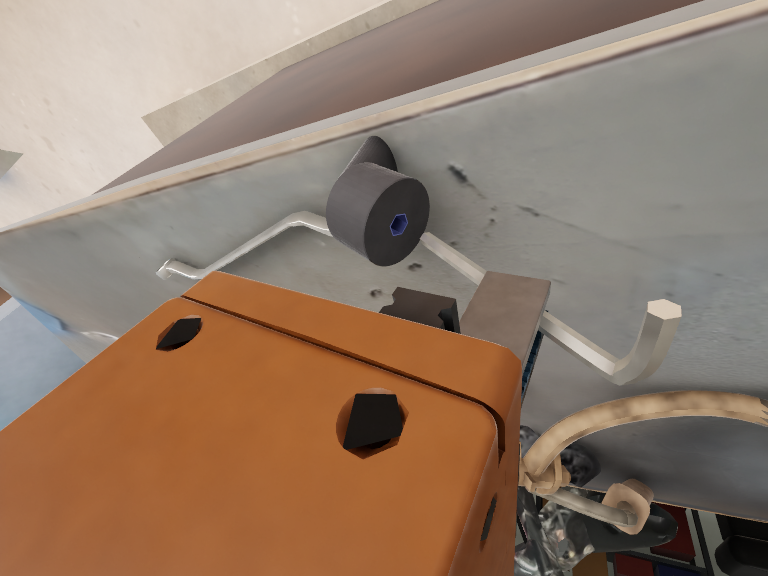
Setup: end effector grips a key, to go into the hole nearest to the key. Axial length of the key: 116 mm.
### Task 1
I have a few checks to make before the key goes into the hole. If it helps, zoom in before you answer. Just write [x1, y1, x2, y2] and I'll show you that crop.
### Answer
[350, 160, 490, 300]
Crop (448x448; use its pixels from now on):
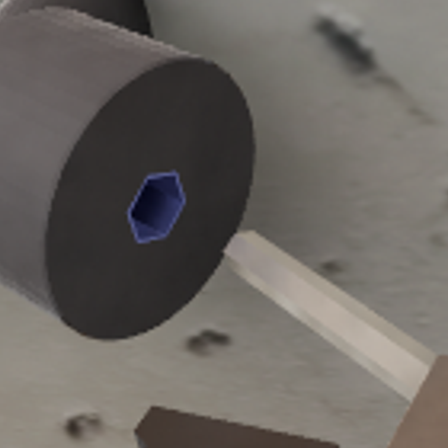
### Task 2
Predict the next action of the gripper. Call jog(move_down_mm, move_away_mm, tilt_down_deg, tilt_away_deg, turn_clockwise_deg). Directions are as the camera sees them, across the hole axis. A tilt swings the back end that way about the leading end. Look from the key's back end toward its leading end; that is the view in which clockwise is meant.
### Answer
jog(-0.1, -8.5, -5, 14, 0)
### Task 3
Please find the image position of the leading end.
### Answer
[241, 249]
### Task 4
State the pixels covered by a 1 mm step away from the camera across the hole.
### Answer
3.7
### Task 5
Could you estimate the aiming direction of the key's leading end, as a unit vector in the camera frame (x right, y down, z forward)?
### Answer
[-0.46, -0.48, 0.74]
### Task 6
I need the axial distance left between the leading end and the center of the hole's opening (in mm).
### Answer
13.2
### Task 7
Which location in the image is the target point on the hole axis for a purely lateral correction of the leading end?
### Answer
[214, 235]
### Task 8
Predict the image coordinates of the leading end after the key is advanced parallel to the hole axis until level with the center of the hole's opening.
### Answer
[184, 221]
